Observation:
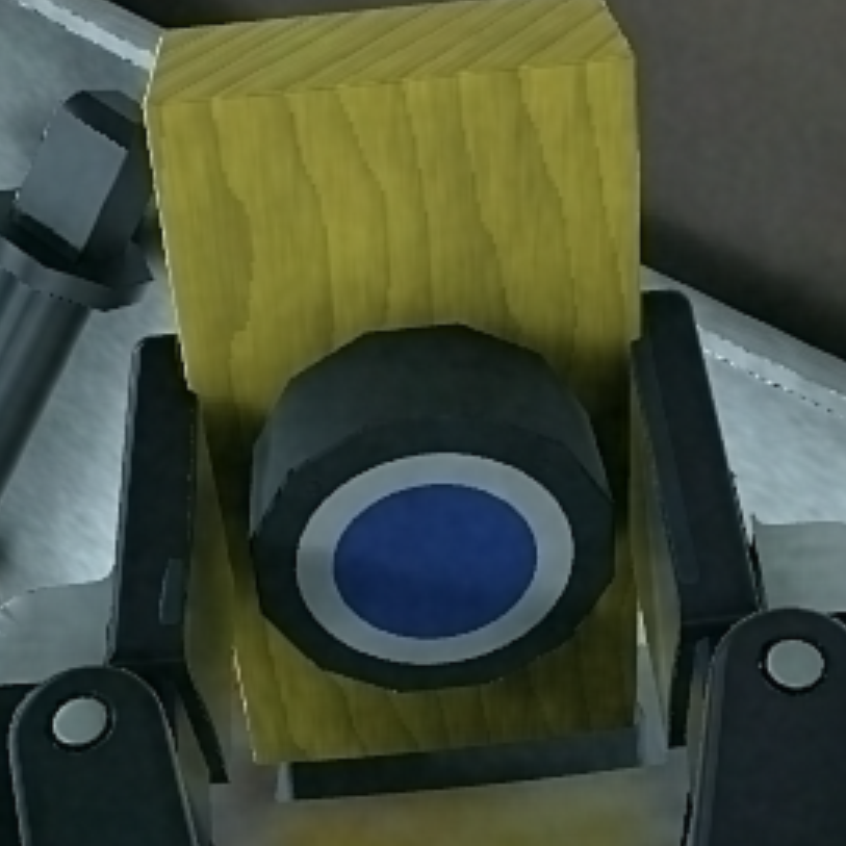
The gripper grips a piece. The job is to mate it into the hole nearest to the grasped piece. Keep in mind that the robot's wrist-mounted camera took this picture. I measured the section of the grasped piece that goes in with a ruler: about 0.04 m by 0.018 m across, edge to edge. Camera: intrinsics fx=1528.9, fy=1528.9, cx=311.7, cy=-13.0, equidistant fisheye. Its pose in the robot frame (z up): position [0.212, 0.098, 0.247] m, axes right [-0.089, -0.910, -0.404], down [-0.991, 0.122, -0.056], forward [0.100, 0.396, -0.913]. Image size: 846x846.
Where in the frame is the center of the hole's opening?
[467, 752]
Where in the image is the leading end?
[440, 693]
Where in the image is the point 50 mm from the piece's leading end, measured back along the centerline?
[408, 305]
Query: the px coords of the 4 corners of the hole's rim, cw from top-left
[284, 735], [638, 700], [668, 762], [274, 801]
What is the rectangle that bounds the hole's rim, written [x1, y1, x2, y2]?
[274, 700, 668, 801]
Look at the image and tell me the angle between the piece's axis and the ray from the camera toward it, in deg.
45.4°
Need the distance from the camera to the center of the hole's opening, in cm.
17.3 cm
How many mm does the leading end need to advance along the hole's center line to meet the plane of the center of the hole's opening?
6.6 mm
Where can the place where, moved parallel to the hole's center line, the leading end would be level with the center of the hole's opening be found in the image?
[444, 747]
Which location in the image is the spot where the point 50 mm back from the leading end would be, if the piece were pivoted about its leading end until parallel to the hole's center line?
[402, 245]
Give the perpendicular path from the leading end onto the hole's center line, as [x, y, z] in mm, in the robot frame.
[0.0, -2.9, 0.9]
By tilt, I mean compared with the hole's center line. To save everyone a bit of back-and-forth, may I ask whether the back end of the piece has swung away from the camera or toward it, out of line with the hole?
Toward
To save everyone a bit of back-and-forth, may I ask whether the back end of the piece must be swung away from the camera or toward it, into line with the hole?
Away
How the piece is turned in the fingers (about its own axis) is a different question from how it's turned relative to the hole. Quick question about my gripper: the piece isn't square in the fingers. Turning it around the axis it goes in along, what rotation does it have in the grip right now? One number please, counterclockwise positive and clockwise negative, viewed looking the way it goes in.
2.1°
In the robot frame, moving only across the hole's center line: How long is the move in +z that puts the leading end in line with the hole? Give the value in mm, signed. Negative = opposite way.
0.9
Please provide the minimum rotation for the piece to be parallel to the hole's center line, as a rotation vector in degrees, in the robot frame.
[0, 22, 8]
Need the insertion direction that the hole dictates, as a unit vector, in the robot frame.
[-1.00, 0.00, 0.00]
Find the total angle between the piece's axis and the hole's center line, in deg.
23.6°
